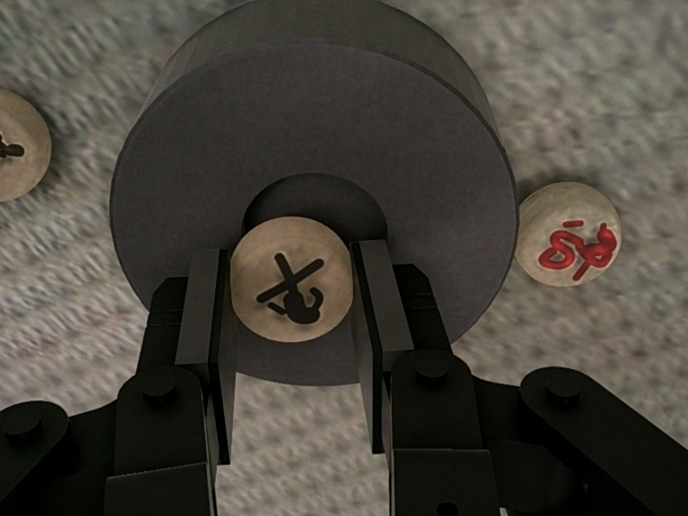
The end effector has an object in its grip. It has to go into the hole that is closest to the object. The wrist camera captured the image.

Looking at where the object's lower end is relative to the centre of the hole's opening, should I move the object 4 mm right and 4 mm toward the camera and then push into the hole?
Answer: No. Swing the object's back end 4.8° left and 2.9° away from the camera, pivoting on its leading end. Then make that move, and guide it straight in.

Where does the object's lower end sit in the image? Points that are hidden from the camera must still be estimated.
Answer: (290, 265)

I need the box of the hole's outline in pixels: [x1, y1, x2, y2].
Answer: [241, 172, 388, 296]

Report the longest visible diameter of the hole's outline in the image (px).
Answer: 147 px

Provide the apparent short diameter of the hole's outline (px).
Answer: 123 px

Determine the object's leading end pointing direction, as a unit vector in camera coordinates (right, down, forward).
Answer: [-0.08, -0.52, 0.85]

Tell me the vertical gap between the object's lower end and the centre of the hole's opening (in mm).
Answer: 4 mm

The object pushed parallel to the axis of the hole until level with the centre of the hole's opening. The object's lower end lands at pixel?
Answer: (292, 254)

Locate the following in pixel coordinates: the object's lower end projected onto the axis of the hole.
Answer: (313, 248)
